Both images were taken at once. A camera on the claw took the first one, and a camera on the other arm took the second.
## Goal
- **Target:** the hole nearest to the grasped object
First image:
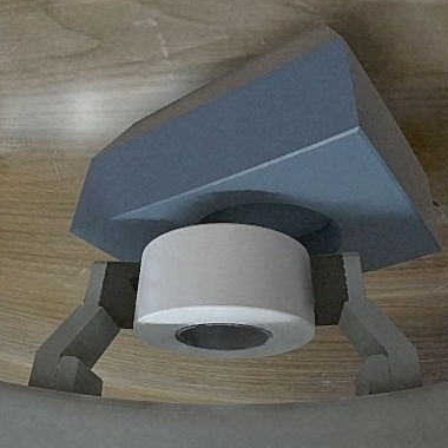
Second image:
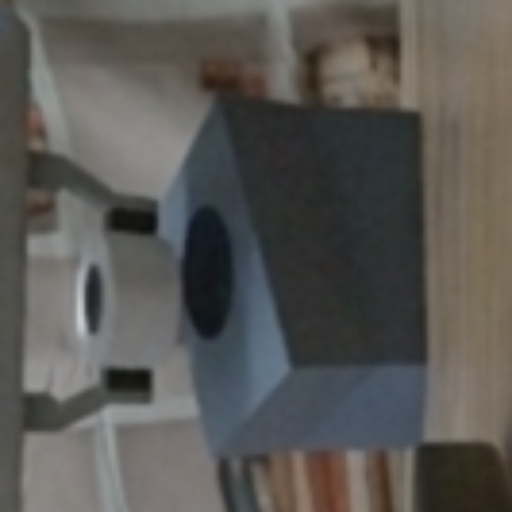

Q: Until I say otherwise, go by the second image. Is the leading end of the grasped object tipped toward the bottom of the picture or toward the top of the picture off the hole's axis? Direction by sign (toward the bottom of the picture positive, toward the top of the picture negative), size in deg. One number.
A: 3
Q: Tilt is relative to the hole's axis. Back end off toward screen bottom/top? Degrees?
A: Toward screen top, 3°
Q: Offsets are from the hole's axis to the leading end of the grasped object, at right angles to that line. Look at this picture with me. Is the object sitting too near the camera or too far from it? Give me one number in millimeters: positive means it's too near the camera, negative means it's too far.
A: -12.6 mm
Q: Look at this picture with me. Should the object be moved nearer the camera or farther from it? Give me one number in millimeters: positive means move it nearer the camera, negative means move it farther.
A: +12.6 mm
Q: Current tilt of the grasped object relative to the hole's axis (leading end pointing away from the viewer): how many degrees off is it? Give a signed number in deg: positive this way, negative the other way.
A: -1
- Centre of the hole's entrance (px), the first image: [267, 242]
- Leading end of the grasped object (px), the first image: [225, 264]
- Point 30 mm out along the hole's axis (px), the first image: [264, 322]
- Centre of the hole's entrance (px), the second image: [206, 273]
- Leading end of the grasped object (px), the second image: [159, 303]
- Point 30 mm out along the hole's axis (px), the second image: [128, 270]
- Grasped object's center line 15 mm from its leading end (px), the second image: [119, 300]
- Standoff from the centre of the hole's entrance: 14.7 mm
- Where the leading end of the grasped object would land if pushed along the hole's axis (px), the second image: [195, 303]
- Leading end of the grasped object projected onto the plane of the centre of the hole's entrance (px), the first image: [229, 225]
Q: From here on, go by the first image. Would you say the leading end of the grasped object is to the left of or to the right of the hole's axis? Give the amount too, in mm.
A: 13.5 mm left
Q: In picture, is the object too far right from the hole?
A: No
